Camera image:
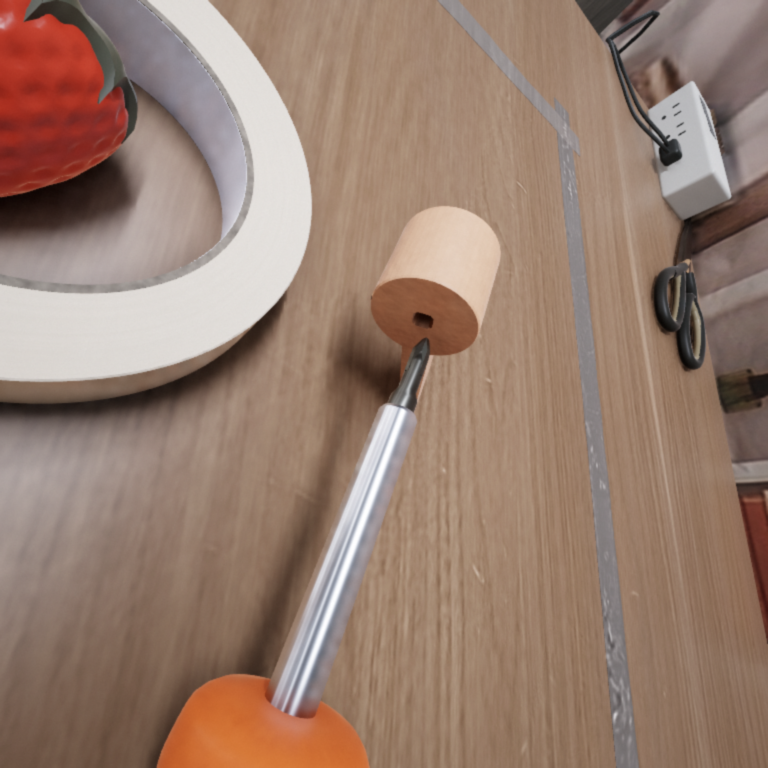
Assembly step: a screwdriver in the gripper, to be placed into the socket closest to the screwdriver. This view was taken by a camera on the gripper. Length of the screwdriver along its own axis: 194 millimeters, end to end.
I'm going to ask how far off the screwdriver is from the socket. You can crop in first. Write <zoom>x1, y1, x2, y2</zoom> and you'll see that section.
<zoom>300, 300, 500, 500</zoom>
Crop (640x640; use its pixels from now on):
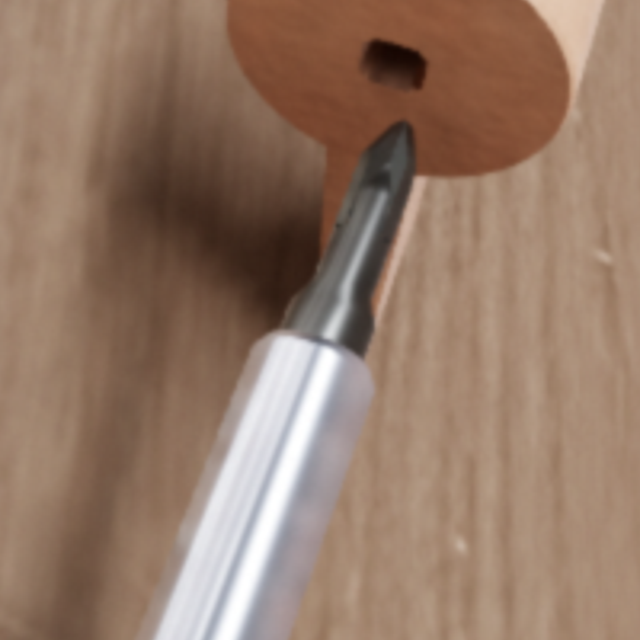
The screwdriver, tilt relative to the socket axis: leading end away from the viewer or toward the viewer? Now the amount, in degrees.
4 degrees toward
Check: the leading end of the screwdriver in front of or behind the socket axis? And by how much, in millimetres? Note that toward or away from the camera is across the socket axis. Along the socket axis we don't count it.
3.1 mm in front
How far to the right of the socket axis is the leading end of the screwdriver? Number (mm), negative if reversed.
2.4
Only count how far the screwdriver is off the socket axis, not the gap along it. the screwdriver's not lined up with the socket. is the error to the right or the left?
to the right
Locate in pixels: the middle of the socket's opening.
(392, 66)
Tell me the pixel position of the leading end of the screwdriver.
(404, 125)
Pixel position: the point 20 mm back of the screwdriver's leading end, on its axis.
(311, 371)
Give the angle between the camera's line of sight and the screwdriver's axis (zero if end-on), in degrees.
57
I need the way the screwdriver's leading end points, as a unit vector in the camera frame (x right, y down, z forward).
[0.35, -0.84, 0.41]
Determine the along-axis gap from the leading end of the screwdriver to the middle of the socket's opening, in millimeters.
7.1
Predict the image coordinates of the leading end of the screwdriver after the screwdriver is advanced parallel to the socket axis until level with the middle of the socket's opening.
(431, 51)
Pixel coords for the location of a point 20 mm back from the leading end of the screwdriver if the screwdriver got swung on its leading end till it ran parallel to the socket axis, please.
(316, 364)
